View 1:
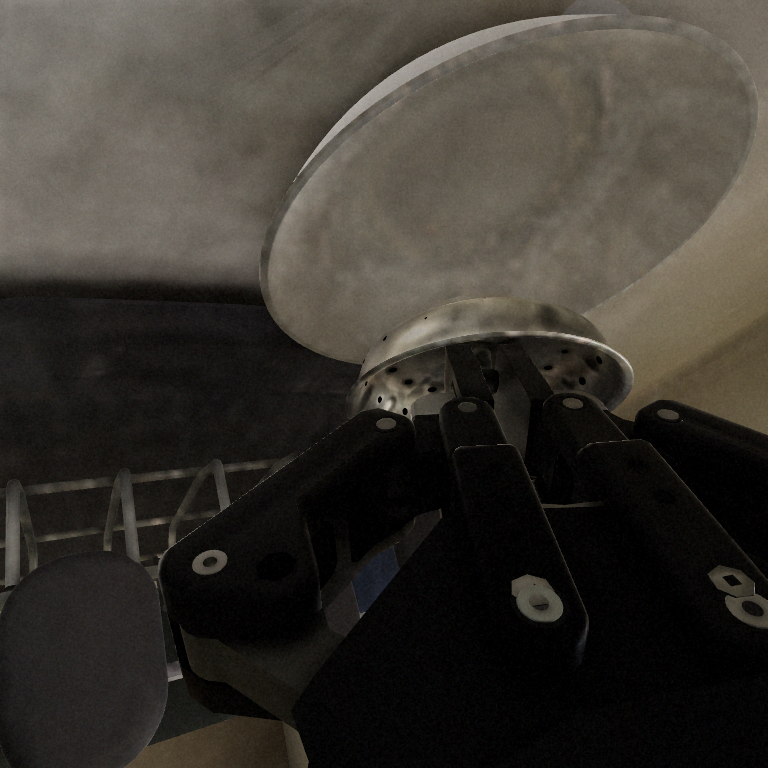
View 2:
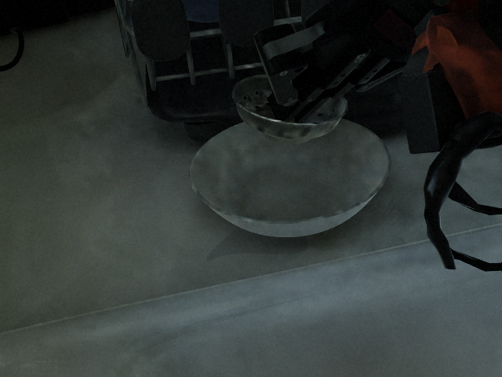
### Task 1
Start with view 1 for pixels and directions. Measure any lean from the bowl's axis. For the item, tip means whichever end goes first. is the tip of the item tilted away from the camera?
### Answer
yes
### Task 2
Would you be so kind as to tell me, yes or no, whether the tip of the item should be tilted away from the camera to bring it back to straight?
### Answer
No
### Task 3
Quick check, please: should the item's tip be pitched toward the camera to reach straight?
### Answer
Yes
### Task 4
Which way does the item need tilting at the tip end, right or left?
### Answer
Left
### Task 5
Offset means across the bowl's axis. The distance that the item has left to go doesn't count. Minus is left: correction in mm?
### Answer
14.6 mm
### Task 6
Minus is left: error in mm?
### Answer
-14.6 mm
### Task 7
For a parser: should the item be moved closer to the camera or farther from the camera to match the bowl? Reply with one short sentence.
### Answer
It should be moved closer to the camera.
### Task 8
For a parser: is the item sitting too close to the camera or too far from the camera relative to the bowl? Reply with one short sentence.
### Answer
It is too far from the camera.
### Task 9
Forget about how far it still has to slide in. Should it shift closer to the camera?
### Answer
Yes
